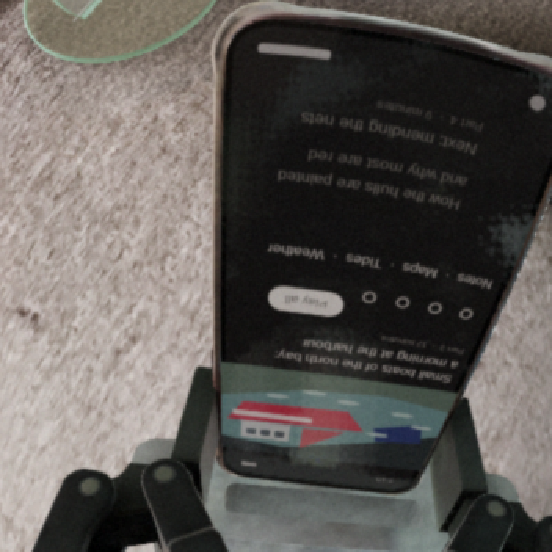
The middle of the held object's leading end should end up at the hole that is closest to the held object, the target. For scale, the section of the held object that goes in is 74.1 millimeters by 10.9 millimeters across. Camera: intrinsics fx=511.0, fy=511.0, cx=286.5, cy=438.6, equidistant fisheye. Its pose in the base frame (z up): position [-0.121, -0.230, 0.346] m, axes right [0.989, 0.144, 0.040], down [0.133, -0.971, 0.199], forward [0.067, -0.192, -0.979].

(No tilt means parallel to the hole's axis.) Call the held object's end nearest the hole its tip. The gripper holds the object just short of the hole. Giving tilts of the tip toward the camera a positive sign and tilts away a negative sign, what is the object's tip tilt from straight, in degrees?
-9°
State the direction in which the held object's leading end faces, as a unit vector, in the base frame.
[0.05, -0.76, -0.65]
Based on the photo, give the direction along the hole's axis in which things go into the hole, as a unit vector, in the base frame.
[0.02, -0.85, -0.52]
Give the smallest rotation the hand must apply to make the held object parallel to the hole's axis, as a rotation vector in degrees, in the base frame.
[-9, 1, -1]
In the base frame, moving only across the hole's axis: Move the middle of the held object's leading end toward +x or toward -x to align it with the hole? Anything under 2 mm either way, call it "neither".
+x
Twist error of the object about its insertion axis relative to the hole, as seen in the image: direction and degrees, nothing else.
clockwise 3°
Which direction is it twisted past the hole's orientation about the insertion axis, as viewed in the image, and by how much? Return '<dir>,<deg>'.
clockwise,3
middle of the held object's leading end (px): (316, 477)
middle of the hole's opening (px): (326, 506)
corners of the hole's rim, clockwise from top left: (226, 481), (419, 499), (425, 529), (222, 511)
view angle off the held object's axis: 35°
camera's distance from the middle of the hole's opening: 19.7 cm
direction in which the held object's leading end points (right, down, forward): [-0.09, 0.61, 0.79]
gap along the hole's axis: 14 mm
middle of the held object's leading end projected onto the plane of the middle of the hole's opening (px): (310, 502)
